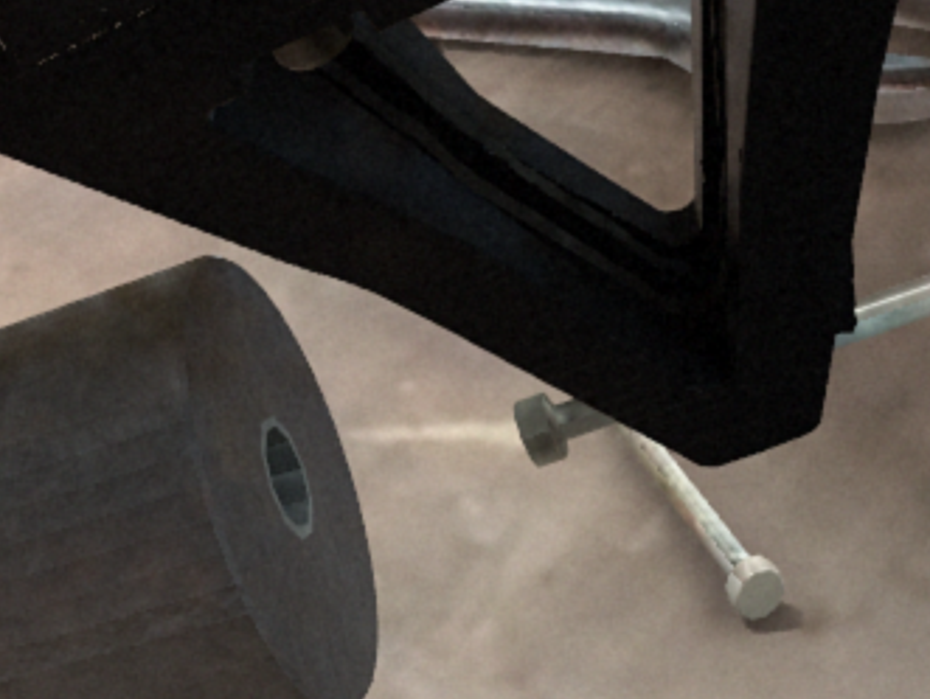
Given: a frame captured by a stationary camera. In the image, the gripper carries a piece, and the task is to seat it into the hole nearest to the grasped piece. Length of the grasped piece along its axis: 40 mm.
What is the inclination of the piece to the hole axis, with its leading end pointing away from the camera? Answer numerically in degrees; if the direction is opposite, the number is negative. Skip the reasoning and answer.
0
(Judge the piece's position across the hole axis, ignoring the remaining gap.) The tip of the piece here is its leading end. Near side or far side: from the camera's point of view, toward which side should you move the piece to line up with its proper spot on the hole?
Near side
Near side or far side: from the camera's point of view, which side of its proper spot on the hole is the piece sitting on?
Far side
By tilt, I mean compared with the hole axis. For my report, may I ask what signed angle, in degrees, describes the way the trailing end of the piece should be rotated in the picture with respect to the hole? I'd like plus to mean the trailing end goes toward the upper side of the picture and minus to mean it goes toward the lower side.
-3°
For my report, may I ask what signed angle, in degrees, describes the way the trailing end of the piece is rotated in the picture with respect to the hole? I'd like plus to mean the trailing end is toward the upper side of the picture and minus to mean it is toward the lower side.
+3°
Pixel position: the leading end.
[525, 435]
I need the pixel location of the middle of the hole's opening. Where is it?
[287, 477]
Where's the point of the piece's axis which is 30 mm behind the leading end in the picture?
[858, 320]
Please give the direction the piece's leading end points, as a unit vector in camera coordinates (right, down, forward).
[-0.86, 0.35, 0.37]
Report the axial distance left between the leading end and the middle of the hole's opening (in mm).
21.0 mm
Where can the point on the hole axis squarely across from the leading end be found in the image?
[505, 411]
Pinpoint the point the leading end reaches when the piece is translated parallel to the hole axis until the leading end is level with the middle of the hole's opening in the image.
[313, 497]
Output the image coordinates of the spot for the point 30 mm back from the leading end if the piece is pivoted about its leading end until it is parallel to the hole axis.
[864, 334]
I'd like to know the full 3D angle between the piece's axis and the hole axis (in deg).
3°
